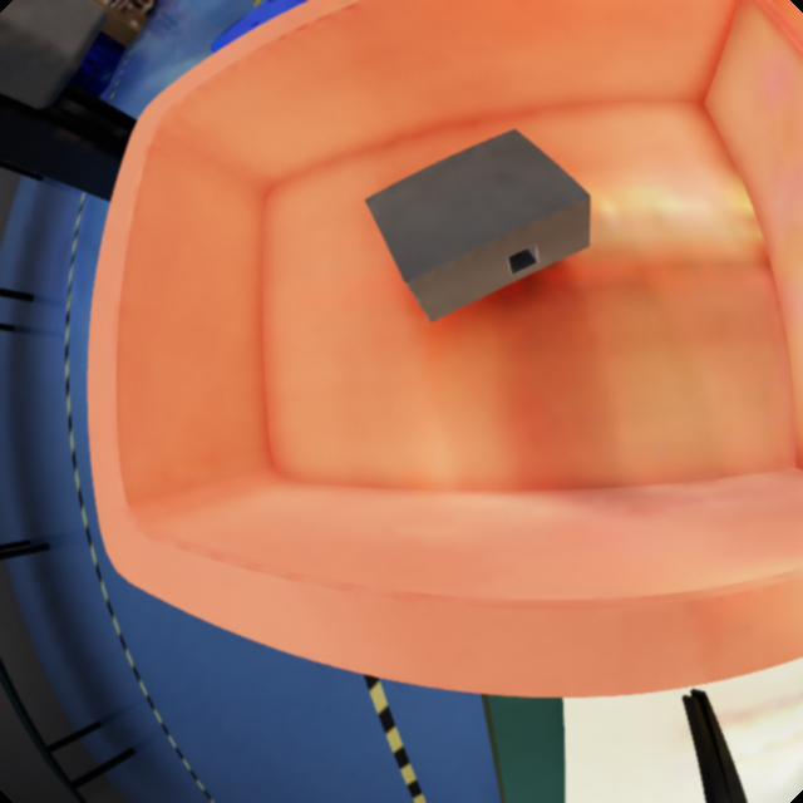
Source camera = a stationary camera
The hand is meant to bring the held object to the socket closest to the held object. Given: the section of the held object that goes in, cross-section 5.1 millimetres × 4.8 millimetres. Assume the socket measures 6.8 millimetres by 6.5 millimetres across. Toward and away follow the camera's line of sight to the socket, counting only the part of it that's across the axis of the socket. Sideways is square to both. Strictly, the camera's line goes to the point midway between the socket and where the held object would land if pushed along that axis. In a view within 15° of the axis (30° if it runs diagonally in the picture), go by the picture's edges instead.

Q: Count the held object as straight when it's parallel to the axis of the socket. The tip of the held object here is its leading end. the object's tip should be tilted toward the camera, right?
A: yes
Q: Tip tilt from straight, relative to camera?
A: 7° away from the camera.
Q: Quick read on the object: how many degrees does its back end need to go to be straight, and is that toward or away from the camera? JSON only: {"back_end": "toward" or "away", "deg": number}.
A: {"back_end": "away", "deg": 7}
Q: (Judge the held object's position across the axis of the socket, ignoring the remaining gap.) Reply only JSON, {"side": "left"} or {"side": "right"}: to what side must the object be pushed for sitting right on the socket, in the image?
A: {"side": "right"}
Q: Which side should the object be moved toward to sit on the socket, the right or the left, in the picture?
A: right
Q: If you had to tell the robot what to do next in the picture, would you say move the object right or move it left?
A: I'd say move it right.
